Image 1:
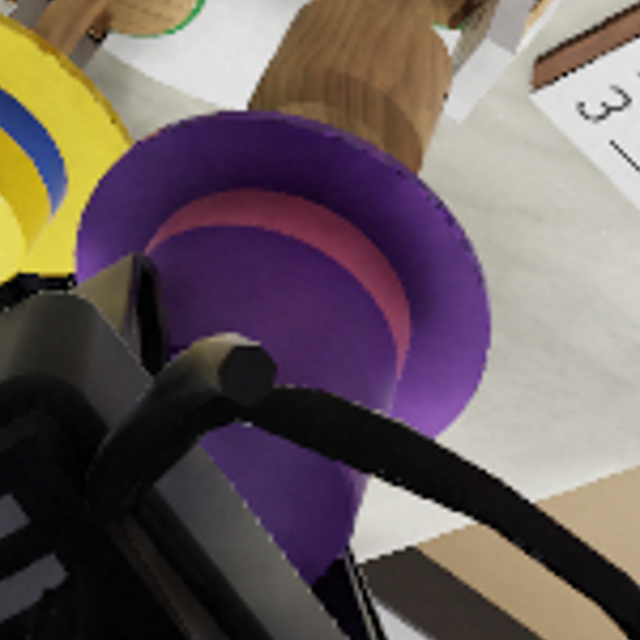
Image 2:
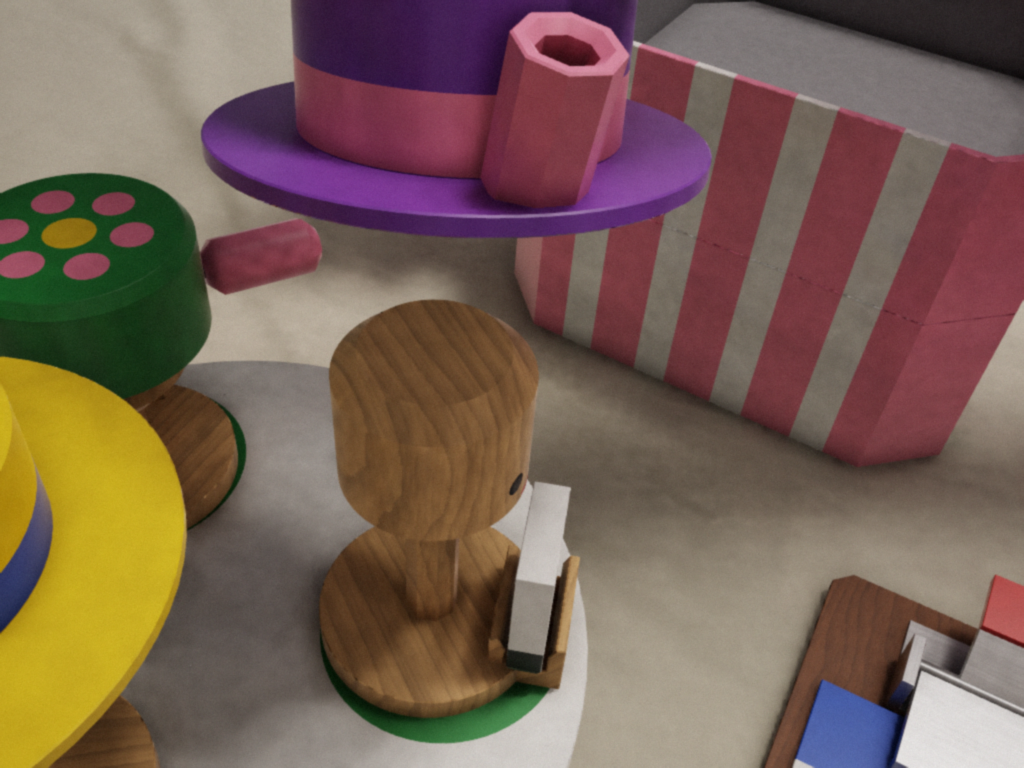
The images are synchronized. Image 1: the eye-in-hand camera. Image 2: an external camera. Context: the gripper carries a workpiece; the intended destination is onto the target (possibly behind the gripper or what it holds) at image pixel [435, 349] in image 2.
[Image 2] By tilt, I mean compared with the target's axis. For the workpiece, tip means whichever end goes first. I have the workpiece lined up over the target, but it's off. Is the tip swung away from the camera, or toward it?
Toward the camera.

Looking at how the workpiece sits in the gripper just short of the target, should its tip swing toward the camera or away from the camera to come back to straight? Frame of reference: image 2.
Its tip should swing 14° away from the camera.

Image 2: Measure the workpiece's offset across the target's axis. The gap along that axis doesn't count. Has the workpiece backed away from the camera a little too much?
Yes

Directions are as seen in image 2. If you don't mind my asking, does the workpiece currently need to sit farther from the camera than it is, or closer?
closer

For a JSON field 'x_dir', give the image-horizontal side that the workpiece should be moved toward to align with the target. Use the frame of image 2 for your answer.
left

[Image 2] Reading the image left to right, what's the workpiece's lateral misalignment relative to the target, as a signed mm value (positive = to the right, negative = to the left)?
+3.4 mm

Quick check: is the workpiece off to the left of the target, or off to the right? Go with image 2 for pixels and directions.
It's off to the right.
